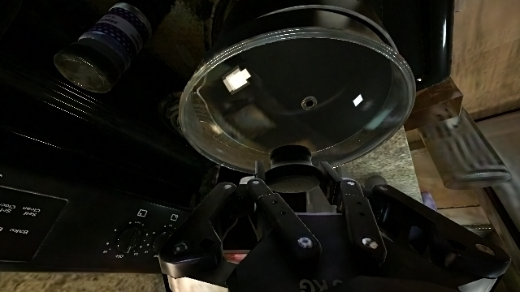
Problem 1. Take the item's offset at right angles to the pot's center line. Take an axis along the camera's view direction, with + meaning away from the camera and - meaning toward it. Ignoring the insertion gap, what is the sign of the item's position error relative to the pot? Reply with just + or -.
-

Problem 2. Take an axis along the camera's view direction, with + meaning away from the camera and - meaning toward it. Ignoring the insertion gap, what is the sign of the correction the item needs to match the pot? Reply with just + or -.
+

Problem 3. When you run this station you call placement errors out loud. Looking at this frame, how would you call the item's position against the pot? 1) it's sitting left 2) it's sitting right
1

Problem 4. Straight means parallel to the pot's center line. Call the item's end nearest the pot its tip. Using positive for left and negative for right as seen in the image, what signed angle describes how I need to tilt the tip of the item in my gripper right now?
-3°

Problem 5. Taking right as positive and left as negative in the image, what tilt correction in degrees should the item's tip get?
3°

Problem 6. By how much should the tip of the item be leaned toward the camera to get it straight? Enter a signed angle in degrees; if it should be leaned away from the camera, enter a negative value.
-2°

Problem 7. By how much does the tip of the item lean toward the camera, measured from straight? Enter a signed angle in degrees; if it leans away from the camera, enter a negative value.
2°
